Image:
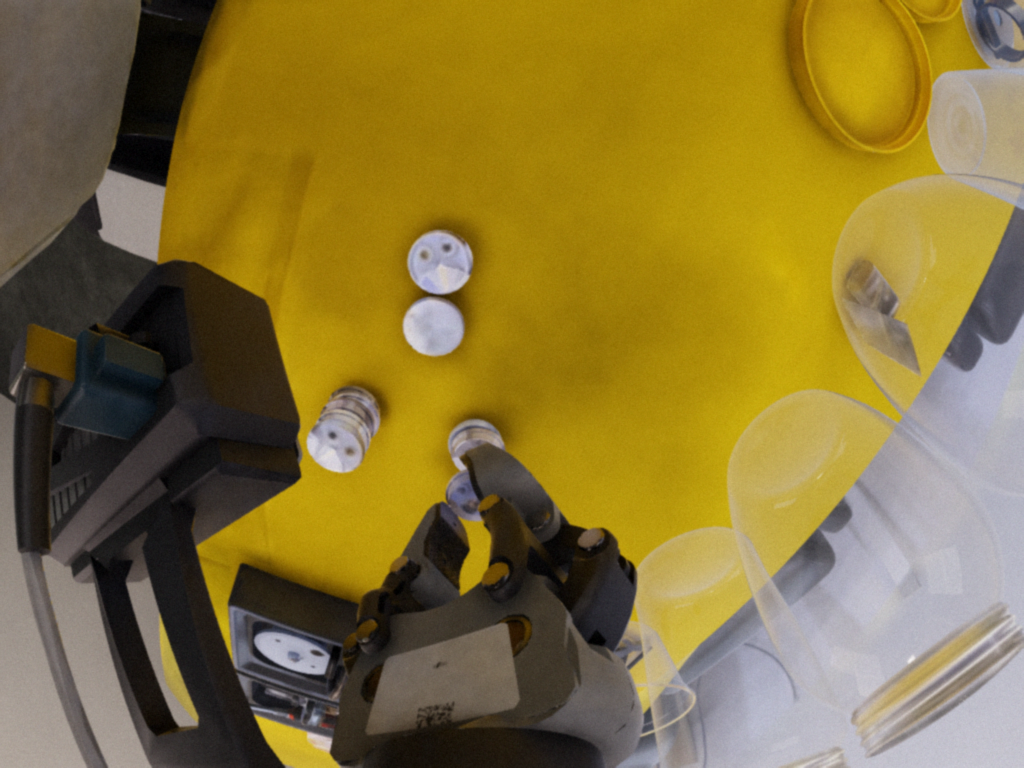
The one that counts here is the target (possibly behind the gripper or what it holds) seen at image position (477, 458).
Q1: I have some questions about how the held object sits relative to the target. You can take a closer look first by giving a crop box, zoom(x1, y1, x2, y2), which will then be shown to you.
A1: zoom(410, 410, 540, 540)
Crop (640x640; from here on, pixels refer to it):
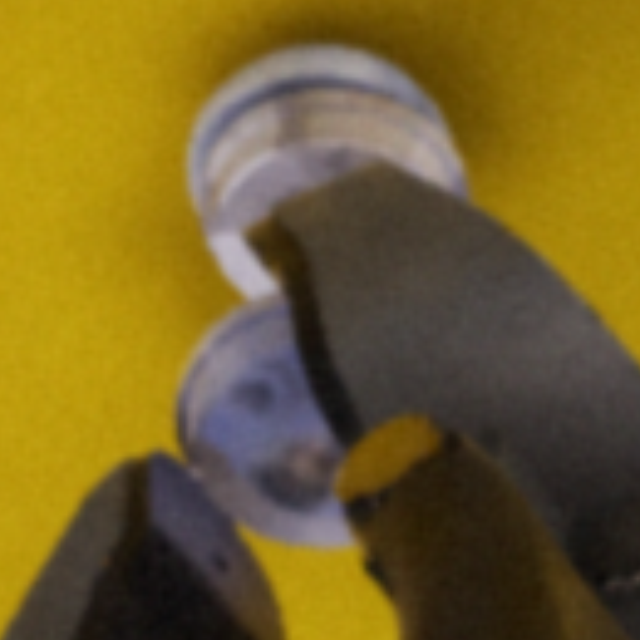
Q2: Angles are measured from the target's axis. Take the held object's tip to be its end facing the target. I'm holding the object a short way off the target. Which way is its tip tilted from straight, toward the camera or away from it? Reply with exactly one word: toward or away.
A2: away
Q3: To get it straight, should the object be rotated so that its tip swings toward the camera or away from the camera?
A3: Toward the camera
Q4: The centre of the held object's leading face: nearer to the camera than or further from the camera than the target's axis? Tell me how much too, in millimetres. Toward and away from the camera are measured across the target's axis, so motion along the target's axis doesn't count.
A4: 1.7 mm further
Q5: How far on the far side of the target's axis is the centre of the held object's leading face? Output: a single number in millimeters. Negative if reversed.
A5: 1.7
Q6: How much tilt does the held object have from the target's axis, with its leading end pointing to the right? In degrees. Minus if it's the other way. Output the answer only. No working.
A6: -3
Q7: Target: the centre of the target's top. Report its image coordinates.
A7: (333, 237)
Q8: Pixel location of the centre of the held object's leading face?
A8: (324, 401)
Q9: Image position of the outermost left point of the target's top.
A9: (209, 230)
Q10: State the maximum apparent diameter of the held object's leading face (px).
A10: 295
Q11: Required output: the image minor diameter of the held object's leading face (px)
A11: 233
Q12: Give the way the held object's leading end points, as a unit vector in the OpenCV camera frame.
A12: [-0.10, -0.41, 0.91]
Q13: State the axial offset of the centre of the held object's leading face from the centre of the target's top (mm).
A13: 21.3
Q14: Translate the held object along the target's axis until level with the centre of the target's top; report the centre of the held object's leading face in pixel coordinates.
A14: (331, 250)
